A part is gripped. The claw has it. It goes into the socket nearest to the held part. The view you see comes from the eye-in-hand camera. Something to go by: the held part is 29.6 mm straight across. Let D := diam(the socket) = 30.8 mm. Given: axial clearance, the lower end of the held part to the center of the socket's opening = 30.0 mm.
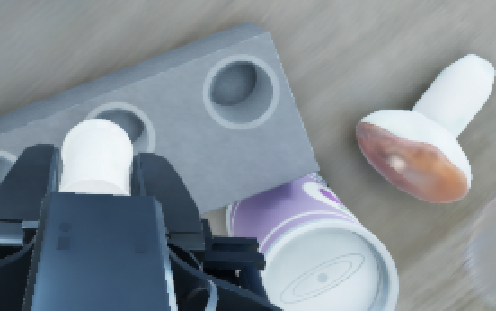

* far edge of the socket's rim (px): [115, 170]
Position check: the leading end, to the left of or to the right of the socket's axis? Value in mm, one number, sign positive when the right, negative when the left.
-9
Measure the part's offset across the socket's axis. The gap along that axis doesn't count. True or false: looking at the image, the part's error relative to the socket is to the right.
False
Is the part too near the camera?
Yes
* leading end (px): [97, 152]
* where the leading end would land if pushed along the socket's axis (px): [99, 127]
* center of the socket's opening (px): [116, 139]
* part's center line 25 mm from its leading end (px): [95, 183]
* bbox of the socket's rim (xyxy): [84, 108, 148, 170]
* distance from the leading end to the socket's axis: 10 mm
